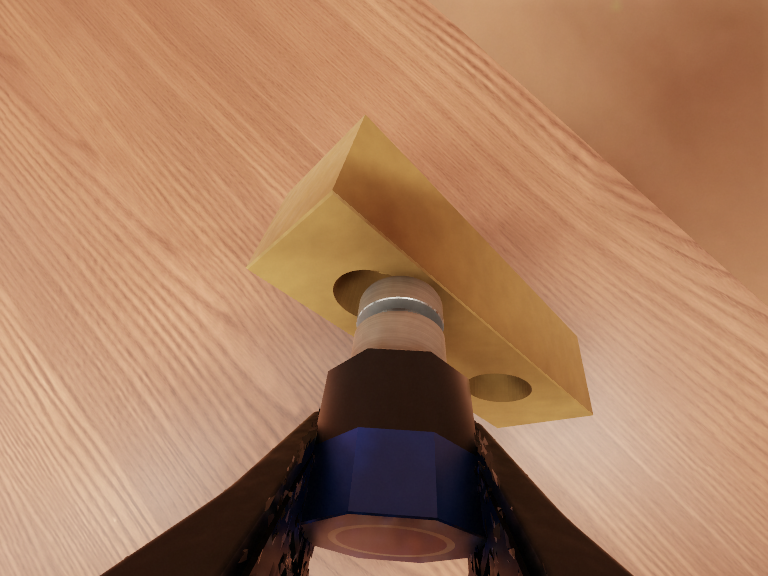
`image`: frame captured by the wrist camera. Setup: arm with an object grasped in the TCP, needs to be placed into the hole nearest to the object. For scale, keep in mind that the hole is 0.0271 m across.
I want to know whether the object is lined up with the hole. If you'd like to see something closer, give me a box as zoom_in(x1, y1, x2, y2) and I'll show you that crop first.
zoom_in(200, 176, 600, 576)
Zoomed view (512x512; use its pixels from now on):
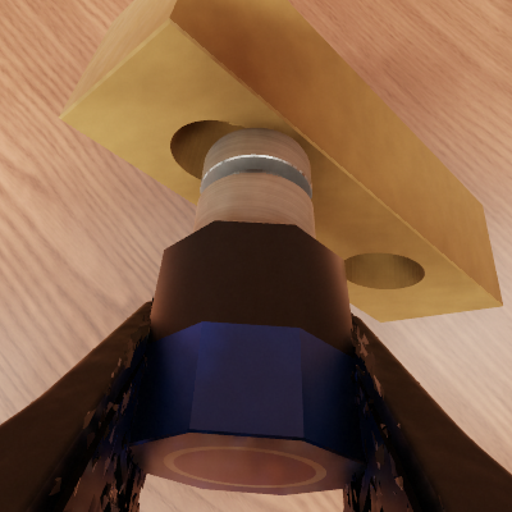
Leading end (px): (256, 164)
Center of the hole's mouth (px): (221, 156)
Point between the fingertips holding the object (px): (250, 333)
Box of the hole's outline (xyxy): [170, 120, 274, 186]
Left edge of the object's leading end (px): (205, 156)
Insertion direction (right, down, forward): [0.17, -0.76, 0.63]
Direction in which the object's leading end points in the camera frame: [0.06, -0.68, 0.73]
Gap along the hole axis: 2.4 mm
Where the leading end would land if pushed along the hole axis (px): (258, 156)
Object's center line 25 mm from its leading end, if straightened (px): (241, 256)
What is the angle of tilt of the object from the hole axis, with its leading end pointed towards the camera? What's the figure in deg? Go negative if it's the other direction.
-7.9
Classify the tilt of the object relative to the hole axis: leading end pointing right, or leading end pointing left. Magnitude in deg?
4.9° left
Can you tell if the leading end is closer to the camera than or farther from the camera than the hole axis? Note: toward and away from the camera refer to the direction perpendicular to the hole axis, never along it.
Closer
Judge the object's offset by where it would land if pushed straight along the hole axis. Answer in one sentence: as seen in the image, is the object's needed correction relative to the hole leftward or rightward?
Its needed correction is leftward.
